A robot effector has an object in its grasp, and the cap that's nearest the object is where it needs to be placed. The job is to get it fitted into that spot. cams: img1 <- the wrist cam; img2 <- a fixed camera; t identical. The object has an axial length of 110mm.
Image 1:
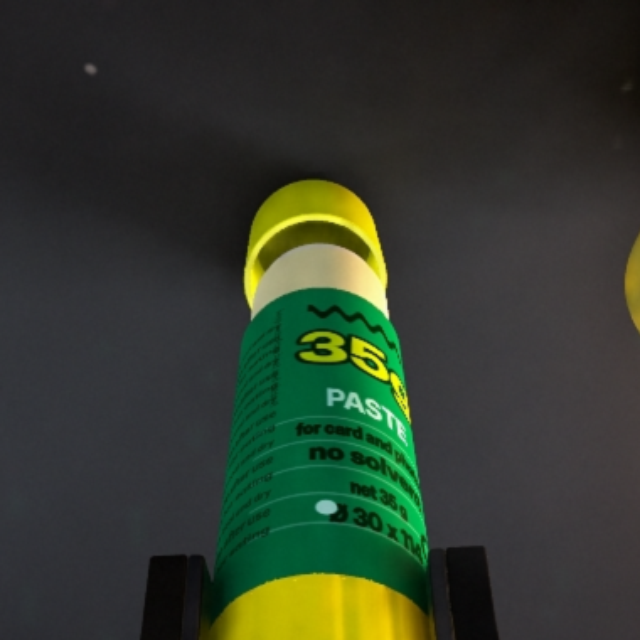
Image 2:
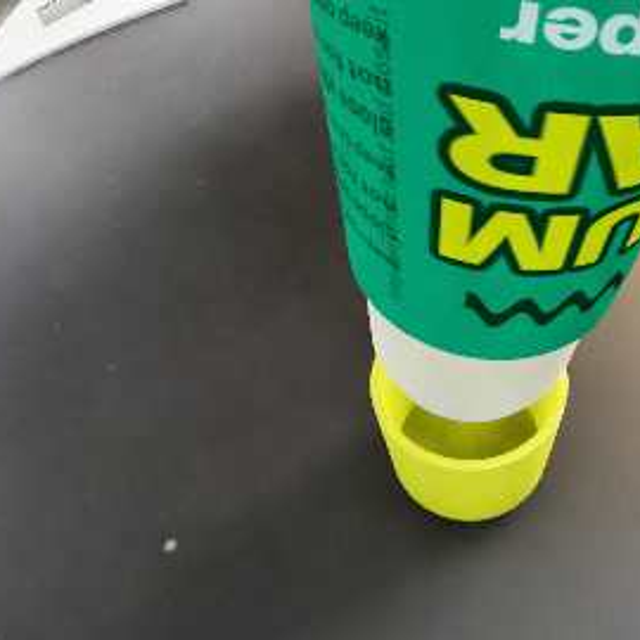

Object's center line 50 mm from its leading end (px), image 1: x=320, y=444

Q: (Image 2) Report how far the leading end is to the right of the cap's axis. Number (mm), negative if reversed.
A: 0.1
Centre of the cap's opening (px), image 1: x=315, y=281

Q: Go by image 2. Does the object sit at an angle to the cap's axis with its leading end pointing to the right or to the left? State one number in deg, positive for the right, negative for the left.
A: -5

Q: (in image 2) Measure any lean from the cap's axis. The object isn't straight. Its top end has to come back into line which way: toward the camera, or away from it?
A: away
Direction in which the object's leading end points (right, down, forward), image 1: [0.04, -0.52, 0.85]
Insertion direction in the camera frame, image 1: [0.02, -0.41, 0.91]

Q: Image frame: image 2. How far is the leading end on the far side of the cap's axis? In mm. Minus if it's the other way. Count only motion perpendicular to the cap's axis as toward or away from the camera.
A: 0.7
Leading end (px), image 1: x=319, y=296
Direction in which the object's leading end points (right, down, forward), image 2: [0.04, 0.30, 0.95]
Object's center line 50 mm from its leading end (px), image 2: x=520, y=25
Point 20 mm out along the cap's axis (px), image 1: x=317, y=318
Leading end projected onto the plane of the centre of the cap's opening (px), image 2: x=469, y=372
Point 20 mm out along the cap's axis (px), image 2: x=467, y=297
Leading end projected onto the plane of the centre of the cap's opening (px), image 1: x=318, y=280
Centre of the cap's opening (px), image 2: x=468, y=376
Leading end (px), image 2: x=469, y=342

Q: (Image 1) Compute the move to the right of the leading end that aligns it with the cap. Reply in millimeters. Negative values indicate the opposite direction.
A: -0.7
